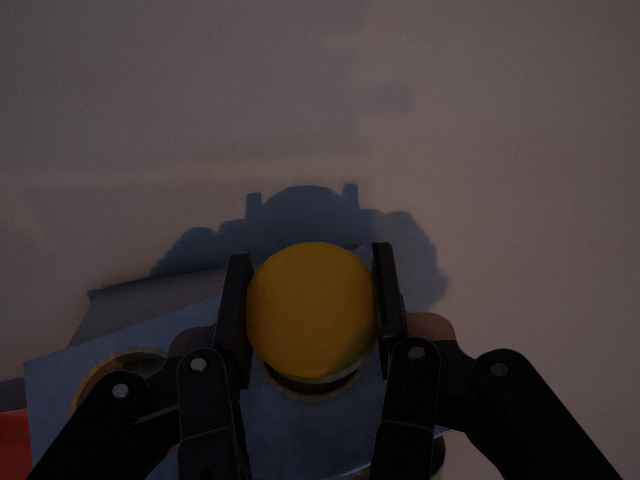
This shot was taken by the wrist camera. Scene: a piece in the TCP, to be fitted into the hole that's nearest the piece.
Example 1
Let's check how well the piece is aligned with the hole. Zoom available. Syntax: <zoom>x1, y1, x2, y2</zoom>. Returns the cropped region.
<zoom>210, 220, 450, 460</zoom>
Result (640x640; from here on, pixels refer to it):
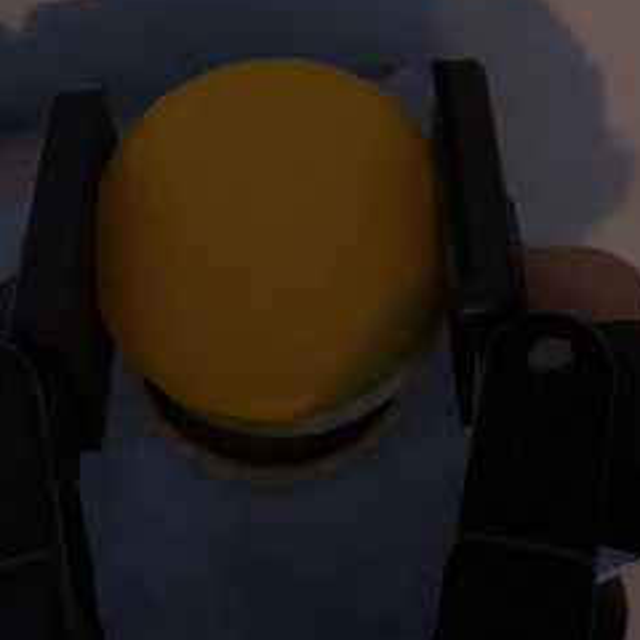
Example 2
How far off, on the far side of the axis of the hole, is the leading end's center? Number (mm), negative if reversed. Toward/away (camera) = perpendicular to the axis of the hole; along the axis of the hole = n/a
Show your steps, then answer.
Leading end at (282, 262), hole at (273, 322)
Gap along the axis ≈ 40.8 mm
Pushed straight in, it lands at (286, 354)
Its miss has a component of 33.2 px toward the camera
Scale that way ≈ 6.53 px/mm
Offset = 33.2 / 6.53 = 5.1 mm
So: -5.1
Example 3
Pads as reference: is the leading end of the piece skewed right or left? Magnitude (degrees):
0°
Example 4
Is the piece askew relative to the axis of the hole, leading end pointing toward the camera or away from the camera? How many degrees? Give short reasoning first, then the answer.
If it were straight, the piece would be seen about 20° from end-on
It's seen about 15° from end-on
Its tail end leans 20 - 15 = 5° toward the camera, so its leading end points away from the camera
So: away, 5°
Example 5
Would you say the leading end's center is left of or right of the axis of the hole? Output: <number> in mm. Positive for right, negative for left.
1.7
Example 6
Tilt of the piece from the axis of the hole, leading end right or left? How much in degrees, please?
right, 4°
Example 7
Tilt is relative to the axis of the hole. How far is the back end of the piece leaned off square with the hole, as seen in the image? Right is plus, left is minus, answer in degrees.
-4°
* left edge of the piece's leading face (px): (113, 275)
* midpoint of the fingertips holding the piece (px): (273, 120)
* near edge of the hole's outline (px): (281, 467)
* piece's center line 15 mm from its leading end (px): (271, 229)
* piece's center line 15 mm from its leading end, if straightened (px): (280, 217)
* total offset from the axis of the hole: 5.4 mm
